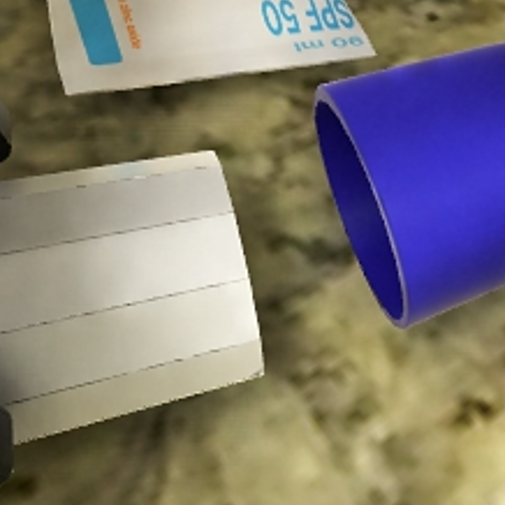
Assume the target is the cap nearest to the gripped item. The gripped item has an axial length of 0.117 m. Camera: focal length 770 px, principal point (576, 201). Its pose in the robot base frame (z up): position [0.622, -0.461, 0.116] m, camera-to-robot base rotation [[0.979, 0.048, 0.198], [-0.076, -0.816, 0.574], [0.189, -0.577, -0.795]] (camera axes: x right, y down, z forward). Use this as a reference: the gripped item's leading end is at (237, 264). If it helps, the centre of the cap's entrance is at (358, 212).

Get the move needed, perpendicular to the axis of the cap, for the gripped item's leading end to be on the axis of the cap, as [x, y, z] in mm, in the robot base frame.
[0.0, -0.2, 3.4]
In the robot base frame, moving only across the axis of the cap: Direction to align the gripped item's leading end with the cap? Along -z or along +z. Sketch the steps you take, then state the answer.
Move toward the bottom of the picture ≈ -1.7 mm, along [0.37, -0.76, -0.54]
Move to the far side ≈ -3.0 mm, along [-0.22, 0.49, -0.84]
z: -1.7 × -0.54 + -3.0 × -0.84 = 3.4 mm
Answer: +z
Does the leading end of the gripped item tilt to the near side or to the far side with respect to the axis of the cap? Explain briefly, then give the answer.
If it were straight, the gripped item would be seen about 89° from end-on
It's seen about 87° from end-on
Its back end leans 89 - 87 = 2° to the near side, so its leading end points to the far side
Answer: far side
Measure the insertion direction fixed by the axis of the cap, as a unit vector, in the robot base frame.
[0.90, 0.43, 0.01]
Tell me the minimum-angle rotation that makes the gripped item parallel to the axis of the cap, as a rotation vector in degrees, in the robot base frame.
[3, -5, 5]
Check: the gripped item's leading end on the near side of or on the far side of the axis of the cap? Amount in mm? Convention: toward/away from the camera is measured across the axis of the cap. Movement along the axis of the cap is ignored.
far side, 3.0 mm
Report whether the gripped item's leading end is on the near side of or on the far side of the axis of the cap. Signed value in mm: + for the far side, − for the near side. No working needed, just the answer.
3.0
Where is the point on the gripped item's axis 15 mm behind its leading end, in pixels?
(116, 291)
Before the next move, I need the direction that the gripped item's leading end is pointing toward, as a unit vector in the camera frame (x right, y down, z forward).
[0.87, -0.20, 0.46]
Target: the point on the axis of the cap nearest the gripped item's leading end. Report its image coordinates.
(234, 253)
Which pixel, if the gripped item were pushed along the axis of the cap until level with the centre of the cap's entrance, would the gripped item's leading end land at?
(358, 223)
